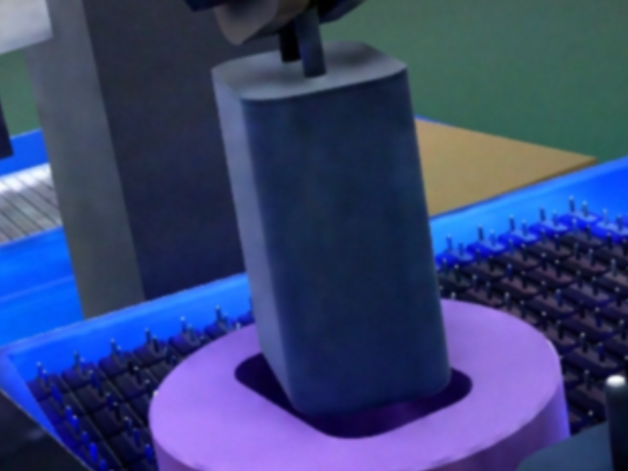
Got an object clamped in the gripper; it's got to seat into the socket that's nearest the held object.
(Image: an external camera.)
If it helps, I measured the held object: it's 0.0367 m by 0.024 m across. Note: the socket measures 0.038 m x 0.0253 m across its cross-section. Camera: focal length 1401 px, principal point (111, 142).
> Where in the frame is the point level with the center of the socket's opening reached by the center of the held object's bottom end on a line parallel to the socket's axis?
(351, 369)
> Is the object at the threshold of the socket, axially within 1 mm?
Yes
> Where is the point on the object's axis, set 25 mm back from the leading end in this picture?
(326, 212)
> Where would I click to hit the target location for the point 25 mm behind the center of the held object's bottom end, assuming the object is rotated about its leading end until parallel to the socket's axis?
(324, 214)
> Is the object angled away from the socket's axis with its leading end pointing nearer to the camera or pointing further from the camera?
Nearer
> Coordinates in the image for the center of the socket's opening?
(347, 377)
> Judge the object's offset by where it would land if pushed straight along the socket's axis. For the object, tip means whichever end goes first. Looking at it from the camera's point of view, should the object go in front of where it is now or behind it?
front
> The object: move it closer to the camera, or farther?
Closer
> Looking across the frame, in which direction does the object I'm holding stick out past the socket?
To the right.
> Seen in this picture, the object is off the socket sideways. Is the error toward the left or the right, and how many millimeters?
Toward the right, 1 mm
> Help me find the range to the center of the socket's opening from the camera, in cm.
22.1 cm
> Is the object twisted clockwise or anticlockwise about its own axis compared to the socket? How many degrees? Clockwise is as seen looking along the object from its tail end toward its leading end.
19 degrees clockwise
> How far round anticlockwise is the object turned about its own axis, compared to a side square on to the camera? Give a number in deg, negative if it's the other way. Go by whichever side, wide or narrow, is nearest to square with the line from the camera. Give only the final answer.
12
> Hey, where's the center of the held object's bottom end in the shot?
(350, 365)
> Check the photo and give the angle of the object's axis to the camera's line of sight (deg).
67
